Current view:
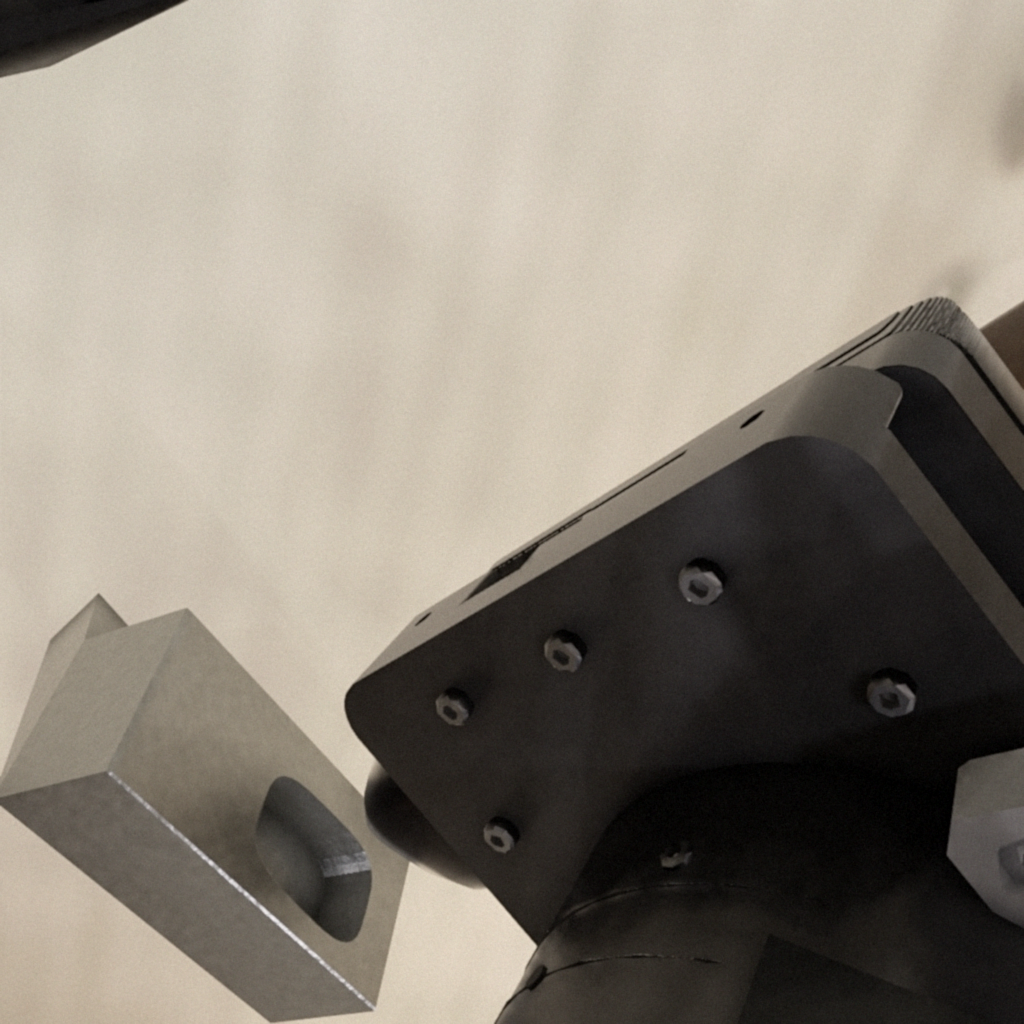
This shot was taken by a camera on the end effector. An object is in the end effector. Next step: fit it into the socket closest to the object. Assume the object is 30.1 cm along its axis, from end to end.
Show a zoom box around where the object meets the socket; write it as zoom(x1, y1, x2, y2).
zoom(190, 640, 540, 990)
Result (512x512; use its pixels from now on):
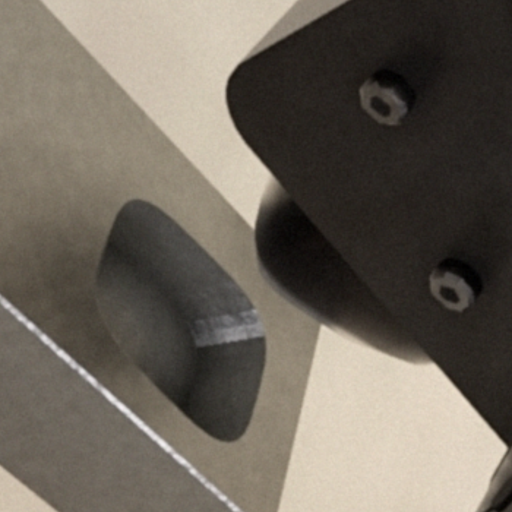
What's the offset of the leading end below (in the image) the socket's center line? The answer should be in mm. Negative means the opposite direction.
-2.0
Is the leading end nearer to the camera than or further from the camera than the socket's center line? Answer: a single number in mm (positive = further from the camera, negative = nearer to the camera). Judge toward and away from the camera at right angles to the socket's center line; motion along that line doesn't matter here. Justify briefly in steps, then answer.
Leading end at [323, 280], socket at [186, 319]
Gap along the axis ≈ 13.7 mm
Pushed straight in, it lands at [252, 294]
Its miss has a component of 69.6 px further from the camera
Scale that way ≈ 3.78 px/mm
Offset = 69.6 / 3.78 = 18.4 mm
So: 18.4
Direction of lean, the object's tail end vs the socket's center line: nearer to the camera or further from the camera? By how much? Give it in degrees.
17° nearer
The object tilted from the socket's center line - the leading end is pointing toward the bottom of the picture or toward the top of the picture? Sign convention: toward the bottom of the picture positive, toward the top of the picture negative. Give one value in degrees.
12
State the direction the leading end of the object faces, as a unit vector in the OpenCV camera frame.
[-0.66, 0.50, 0.57]
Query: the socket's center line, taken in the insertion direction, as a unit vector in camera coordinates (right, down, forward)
[-0.88, 0.27, 0.40]
